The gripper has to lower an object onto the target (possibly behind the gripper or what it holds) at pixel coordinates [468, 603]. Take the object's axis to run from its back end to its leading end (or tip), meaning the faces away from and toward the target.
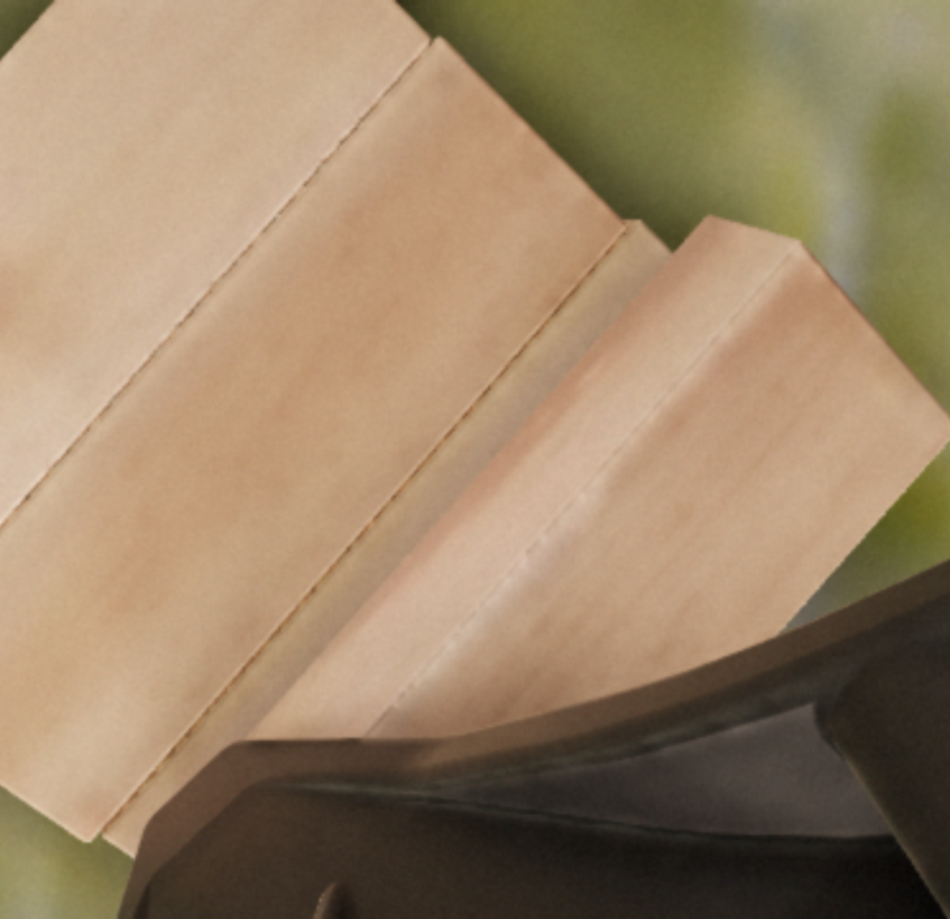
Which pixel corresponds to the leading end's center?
(513, 612)
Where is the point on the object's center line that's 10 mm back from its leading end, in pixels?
(555, 661)
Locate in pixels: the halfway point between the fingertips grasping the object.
(313, 848)
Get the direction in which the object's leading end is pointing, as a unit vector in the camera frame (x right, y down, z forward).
[-0.33, -0.30, 0.89]
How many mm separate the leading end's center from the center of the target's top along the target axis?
5.1 mm
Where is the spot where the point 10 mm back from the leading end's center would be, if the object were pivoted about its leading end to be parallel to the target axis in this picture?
(546, 645)
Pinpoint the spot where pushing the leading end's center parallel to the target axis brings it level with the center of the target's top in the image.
(499, 597)
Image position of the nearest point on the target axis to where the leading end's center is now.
(481, 618)
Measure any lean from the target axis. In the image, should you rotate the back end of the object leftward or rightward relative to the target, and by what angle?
Leftward, 4.9°
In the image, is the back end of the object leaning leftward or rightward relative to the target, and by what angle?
Rightward, 4.9°
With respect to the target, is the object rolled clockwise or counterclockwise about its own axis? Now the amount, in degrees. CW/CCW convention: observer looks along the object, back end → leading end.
Counterclockwise, 0.8°
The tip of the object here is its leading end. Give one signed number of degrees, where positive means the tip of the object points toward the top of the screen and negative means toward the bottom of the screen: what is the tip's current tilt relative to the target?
8.6
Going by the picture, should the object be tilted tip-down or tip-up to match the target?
tip-down
